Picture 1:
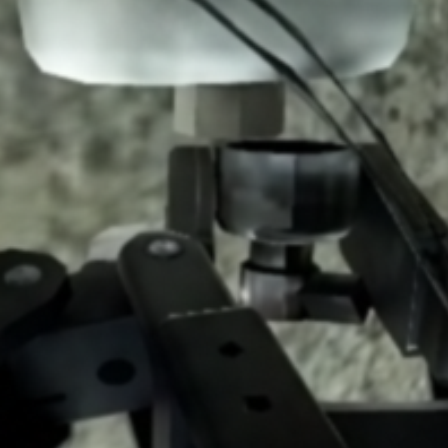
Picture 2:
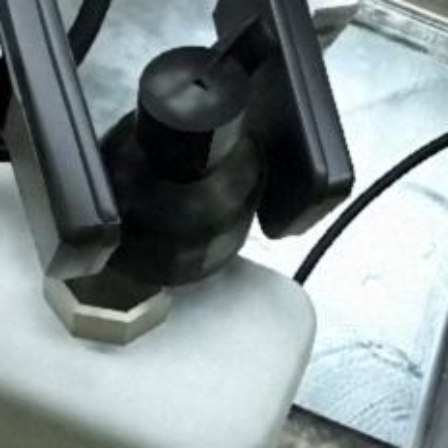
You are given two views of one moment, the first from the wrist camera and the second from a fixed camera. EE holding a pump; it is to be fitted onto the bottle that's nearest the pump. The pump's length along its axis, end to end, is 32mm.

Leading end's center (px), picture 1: (286, 143)
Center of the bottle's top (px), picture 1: (229, 131)
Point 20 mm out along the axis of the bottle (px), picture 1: (226, 240)
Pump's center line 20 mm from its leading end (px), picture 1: (280, 254)
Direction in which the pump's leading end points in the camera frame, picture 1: [0.04, -0.99, -0.13]
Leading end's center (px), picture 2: (170, 217)
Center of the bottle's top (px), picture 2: (114, 260)
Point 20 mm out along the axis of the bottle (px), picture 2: (124, 184)
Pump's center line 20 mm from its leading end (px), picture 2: (186, 138)
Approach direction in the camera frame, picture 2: [-0.21, 0.51, 0.84]
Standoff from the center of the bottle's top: 1 mm
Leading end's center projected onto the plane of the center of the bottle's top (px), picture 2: (169, 221)
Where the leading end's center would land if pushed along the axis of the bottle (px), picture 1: (287, 135)
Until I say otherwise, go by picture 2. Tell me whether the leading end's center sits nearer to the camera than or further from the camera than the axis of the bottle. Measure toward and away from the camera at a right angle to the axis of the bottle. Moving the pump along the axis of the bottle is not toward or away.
Further
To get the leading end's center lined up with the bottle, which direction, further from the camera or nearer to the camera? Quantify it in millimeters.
Nearer, 8 mm
